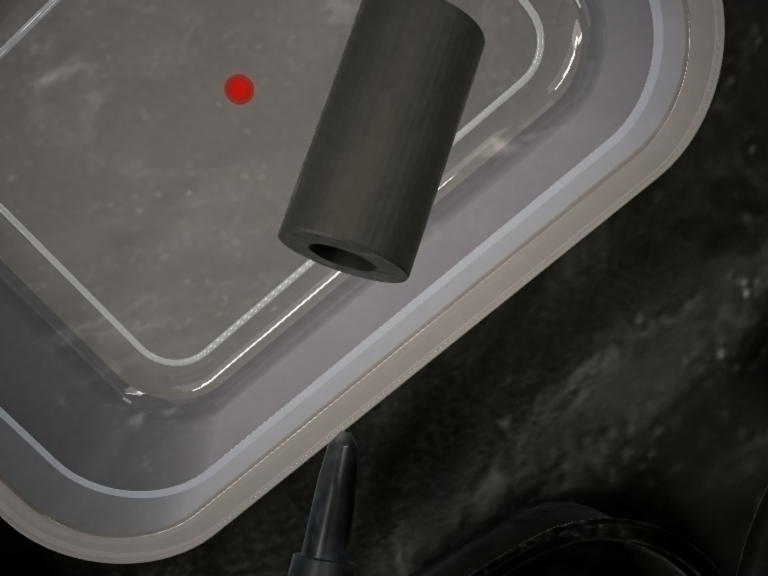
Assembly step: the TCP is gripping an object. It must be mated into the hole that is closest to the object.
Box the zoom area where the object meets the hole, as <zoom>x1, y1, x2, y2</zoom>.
<zoom>220, 166, 630, 576</zoom>
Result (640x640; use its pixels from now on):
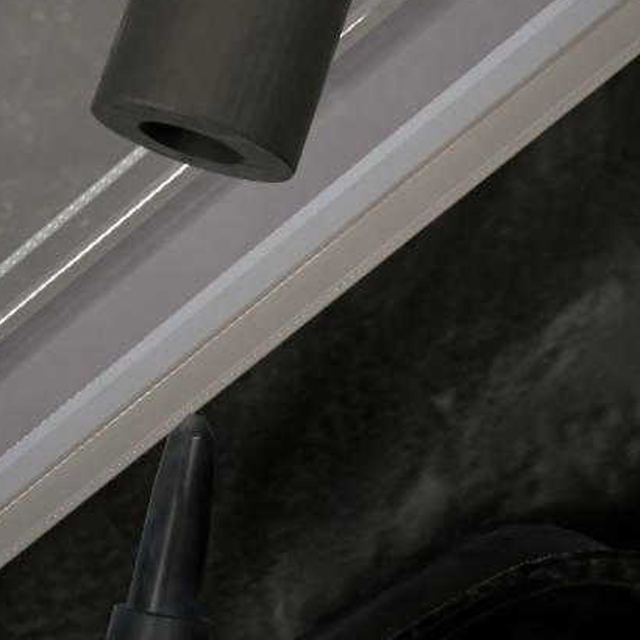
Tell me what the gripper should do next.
Swing the object's back end 9 degrees left, pivoting on its leading end. Move the object 11.2 mm left and 8.4 mm away from the camera. Then slide it straight in.
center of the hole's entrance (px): [191, 143]
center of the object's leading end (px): [196, 414]
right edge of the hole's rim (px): [244, 161]
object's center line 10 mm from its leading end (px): [182, 500]
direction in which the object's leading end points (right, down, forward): [0.16, -0.97, 0.20]
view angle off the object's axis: 88 degrees
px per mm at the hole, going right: 7.8
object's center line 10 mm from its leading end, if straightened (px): [169, 497]
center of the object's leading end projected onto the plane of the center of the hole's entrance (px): [280, 158]
